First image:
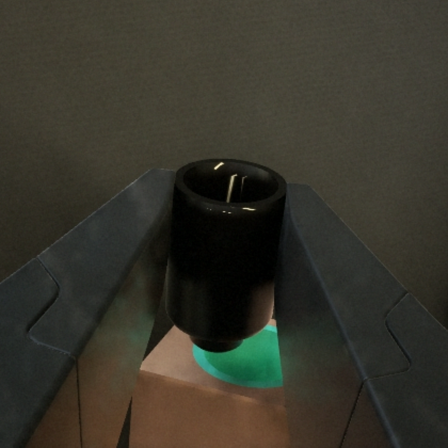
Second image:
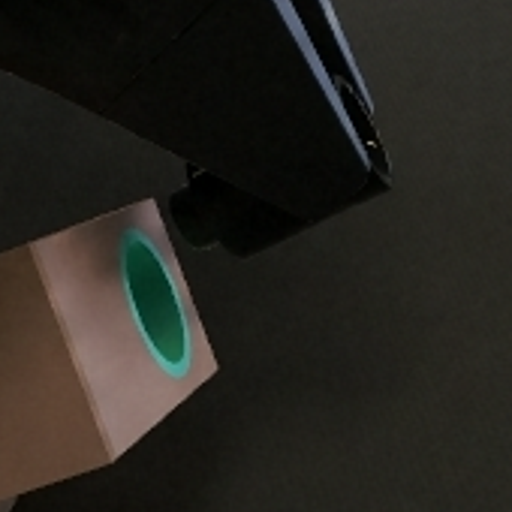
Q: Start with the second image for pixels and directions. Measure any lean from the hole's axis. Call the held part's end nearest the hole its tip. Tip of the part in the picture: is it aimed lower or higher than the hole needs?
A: lower

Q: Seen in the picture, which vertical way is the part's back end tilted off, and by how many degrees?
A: Up, 6.1°

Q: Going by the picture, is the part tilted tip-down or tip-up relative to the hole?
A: tip-down

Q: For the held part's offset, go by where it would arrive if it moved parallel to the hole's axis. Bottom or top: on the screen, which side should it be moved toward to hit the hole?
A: bottom

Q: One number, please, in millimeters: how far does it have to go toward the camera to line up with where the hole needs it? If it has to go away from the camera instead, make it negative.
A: +4 mm

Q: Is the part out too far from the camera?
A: Yes
